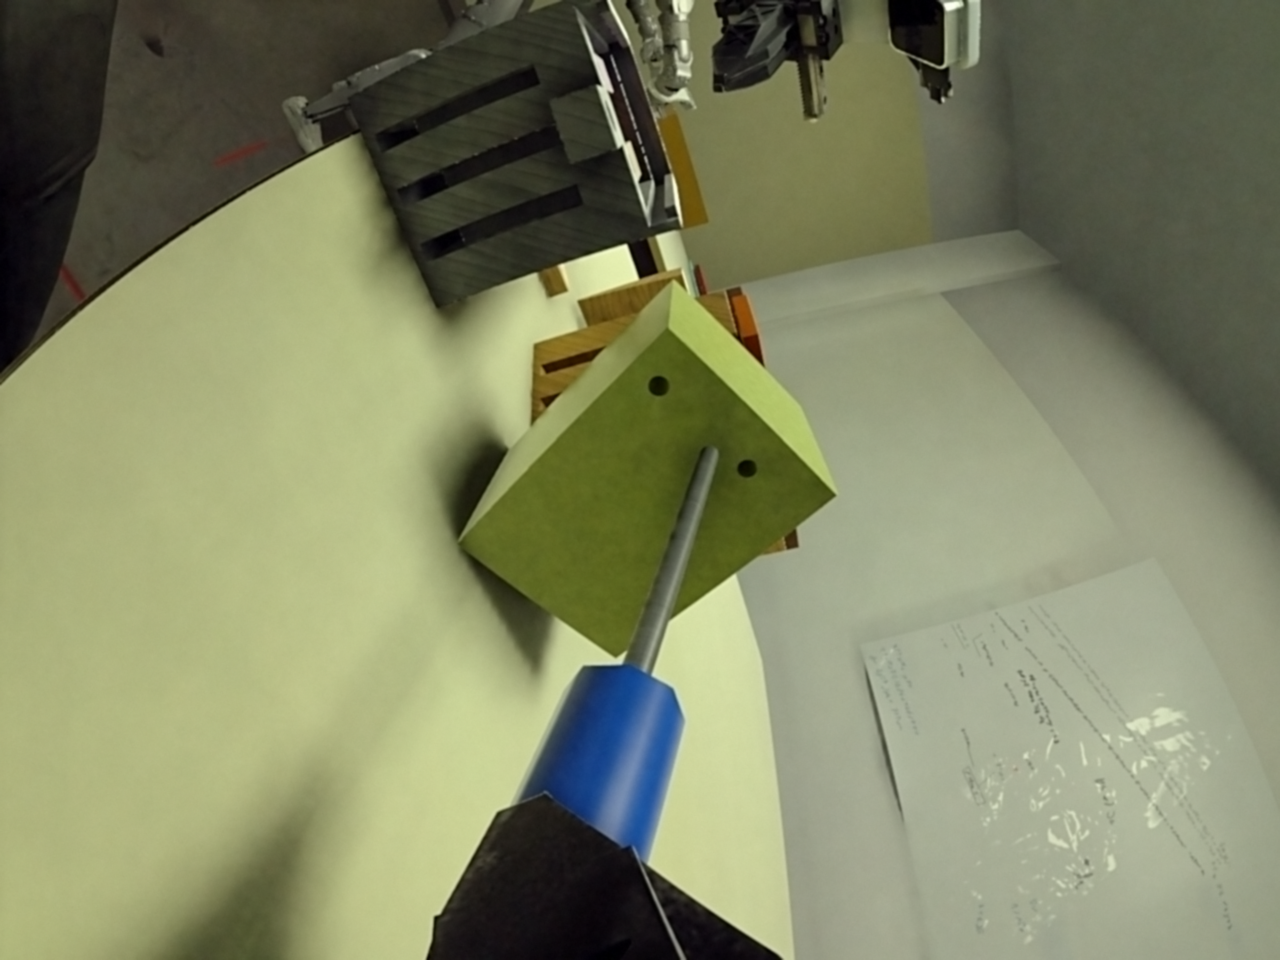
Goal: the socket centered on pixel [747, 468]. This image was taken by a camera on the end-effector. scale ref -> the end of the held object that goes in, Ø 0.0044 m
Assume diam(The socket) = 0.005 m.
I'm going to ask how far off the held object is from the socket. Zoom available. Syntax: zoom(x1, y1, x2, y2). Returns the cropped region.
zoom(600, 360, 770, 530)
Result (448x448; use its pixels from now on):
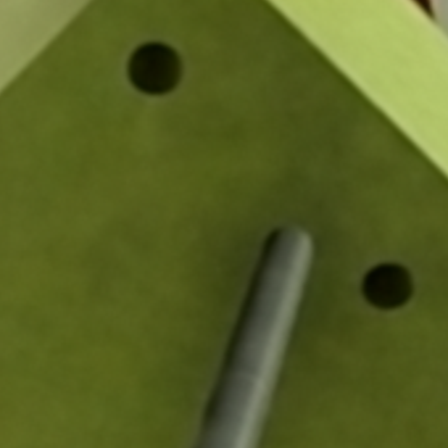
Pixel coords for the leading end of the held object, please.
(290, 240)
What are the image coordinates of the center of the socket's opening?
(388, 286)
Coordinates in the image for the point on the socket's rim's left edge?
(361, 290)
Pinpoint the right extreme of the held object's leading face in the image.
(313, 239)
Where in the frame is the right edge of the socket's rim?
(415, 283)
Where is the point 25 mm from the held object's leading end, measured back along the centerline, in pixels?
(245, 378)
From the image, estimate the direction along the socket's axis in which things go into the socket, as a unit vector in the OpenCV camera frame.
[0.07, -0.49, 0.87]
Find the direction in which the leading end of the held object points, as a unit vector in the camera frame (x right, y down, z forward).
[0.24, -0.46, 0.86]
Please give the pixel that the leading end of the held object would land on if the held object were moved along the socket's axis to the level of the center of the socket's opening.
(289, 227)
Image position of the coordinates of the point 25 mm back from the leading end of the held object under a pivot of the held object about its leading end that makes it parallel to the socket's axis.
(301, 389)
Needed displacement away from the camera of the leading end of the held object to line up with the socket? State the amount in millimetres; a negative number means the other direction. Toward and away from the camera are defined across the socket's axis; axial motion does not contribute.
7
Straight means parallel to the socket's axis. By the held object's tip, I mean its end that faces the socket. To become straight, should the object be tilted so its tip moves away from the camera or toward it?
It should be tilted so its tip moves toward the camera.
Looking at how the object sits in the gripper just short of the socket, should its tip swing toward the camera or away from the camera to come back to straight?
Its tip should swing 3° toward the camera.
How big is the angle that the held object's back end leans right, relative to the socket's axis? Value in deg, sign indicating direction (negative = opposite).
-9
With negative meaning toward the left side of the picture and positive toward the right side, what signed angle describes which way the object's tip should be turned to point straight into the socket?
-9°
